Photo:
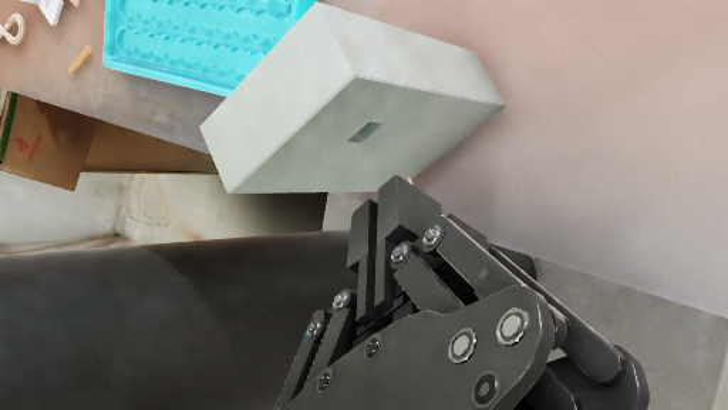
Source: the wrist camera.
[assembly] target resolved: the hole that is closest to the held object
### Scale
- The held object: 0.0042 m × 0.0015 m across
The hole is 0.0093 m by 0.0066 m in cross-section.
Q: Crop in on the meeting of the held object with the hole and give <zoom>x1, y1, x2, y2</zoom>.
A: <zoom>320, 50, 470, 200</zoom>
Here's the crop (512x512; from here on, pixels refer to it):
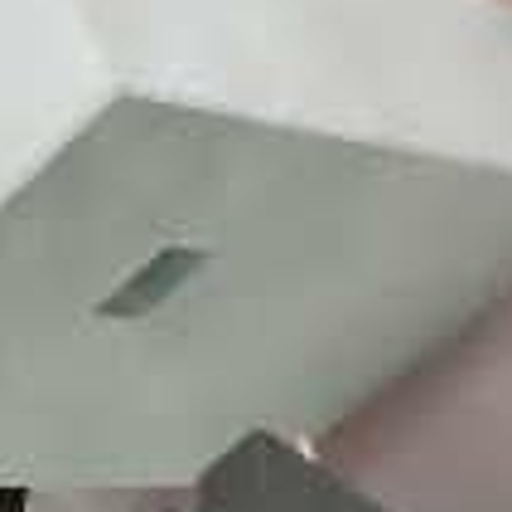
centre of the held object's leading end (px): [285, 450]
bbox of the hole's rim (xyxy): [89, 246, 218, 318]
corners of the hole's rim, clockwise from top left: [89, 314], [168, 246], [218, 252], [140, 318]
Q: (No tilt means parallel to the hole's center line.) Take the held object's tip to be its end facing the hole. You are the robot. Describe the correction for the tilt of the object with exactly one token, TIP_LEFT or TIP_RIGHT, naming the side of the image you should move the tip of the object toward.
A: TIP_LEFT
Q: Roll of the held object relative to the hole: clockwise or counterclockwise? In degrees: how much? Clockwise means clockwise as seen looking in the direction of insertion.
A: Unclear from this view: probably between 18° clockwise and 25° counterclockwise. A closer look or another angle would help.
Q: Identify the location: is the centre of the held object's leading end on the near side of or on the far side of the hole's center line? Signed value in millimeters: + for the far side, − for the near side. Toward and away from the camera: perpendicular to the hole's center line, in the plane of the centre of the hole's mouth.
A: 6.6
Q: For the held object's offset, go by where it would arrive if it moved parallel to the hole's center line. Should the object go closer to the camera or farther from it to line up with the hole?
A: Closer
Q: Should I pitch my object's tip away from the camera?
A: No.
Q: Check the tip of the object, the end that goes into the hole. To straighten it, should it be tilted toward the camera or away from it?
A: Toward the camera
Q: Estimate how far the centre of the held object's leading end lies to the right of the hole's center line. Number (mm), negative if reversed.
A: 3.3
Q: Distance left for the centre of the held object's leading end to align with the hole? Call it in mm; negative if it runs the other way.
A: 3.3
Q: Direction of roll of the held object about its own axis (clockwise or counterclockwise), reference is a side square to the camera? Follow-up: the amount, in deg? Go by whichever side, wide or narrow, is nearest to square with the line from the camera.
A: Hard to tell from this view: probably between 20° counterclockwise and 63° counterclockwise. A closer look or another angle would help.
